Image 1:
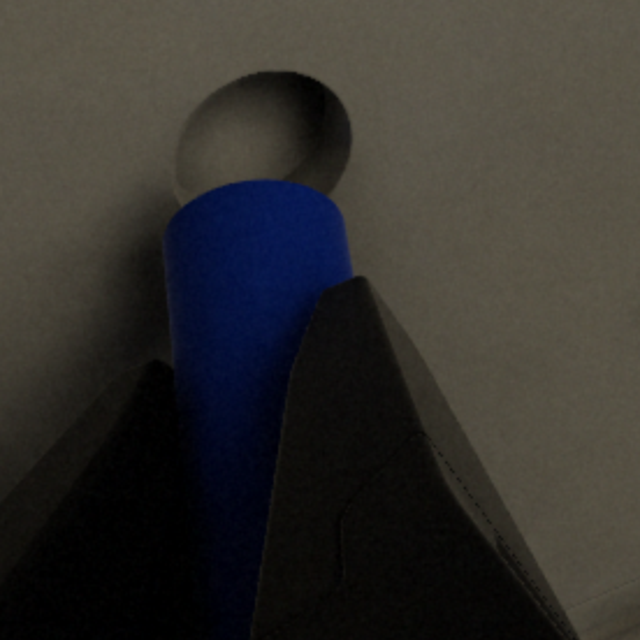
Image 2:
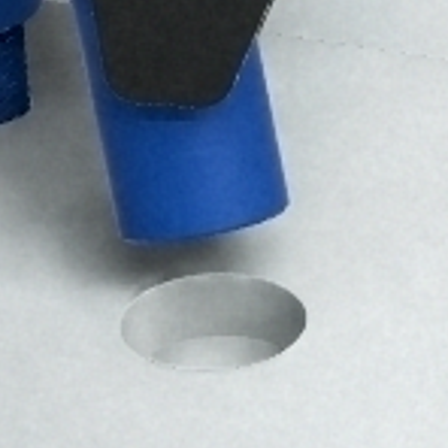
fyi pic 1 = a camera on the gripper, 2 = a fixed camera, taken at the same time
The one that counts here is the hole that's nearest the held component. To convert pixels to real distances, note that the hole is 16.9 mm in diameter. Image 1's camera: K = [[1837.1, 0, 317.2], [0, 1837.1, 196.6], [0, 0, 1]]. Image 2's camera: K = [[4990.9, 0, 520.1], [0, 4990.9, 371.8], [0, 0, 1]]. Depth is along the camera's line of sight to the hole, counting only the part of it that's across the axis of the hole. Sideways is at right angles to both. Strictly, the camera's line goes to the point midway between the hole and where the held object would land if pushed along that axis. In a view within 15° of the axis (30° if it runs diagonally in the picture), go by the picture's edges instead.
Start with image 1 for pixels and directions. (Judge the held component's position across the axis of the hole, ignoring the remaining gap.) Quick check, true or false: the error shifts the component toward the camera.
False
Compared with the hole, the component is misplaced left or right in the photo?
Left
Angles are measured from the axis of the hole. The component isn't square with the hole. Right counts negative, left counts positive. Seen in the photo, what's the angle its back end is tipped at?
18°
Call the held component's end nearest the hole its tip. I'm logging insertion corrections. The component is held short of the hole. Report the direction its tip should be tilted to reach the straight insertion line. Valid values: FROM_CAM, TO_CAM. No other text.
FROM_CAM
